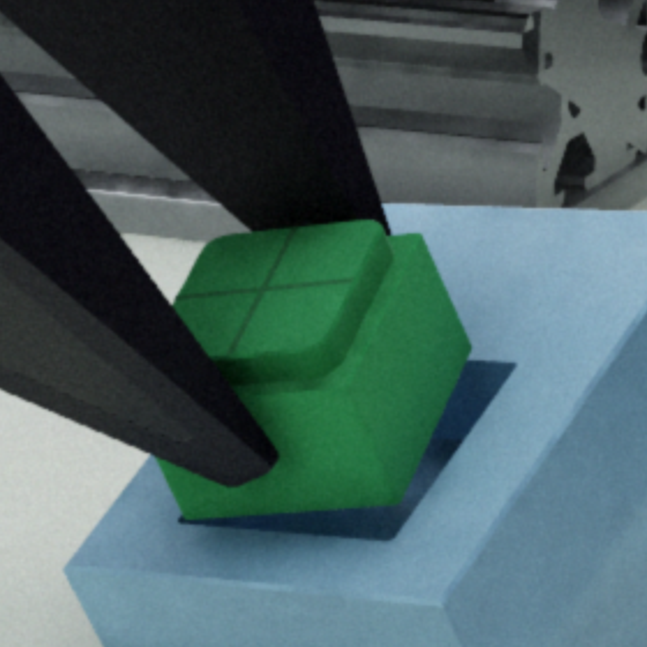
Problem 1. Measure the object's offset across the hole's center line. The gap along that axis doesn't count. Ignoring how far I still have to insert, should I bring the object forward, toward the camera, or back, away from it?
I should bring it forward.

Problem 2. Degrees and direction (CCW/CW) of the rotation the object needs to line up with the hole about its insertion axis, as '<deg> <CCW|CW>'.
11 CW

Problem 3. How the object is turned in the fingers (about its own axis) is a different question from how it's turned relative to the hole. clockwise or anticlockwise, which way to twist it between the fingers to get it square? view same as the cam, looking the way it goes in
clockwise

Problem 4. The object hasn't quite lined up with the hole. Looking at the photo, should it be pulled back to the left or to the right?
It should be pulled back to the right.

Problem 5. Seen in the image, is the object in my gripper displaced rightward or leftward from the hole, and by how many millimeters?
Leftward, 1.5 mm

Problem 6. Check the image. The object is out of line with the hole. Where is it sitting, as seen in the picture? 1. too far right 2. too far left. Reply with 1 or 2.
2
